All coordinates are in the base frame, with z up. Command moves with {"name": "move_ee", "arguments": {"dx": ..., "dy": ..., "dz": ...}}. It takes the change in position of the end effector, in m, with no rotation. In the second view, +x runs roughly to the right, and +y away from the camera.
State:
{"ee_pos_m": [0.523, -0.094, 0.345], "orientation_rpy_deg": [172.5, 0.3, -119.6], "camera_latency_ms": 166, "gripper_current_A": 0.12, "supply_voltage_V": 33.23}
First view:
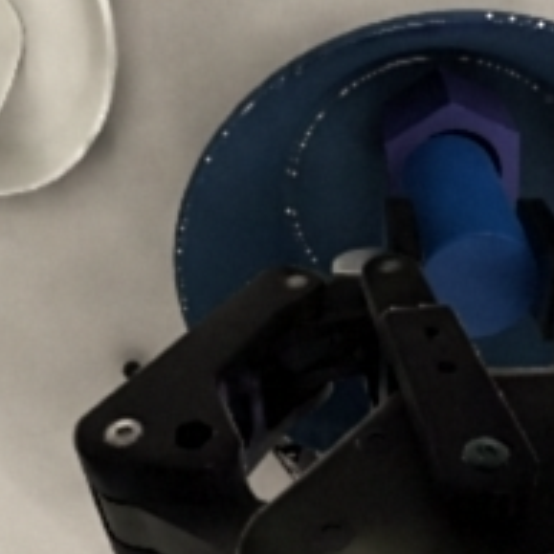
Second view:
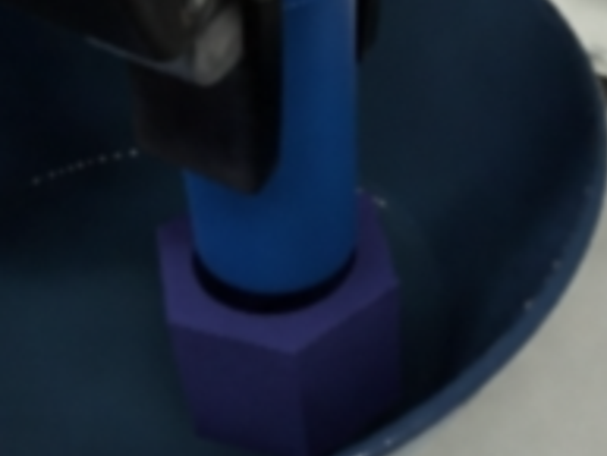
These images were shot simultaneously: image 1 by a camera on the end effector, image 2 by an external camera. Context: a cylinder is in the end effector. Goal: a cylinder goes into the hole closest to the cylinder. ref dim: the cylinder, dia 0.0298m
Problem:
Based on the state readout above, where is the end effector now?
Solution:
[0.523, -0.094, 0.345]

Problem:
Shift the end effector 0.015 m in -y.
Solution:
{"name": "move_ee", "arguments": {"dx": 0.000, "dy": -0.015, "dz": 0.000}}

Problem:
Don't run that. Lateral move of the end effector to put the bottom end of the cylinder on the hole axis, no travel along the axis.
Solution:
{"name": "move_ee", "arguments": {"dx": -0.001, "dy": -0.002, "dz": 0.000}}

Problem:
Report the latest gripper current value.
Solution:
0.12 A
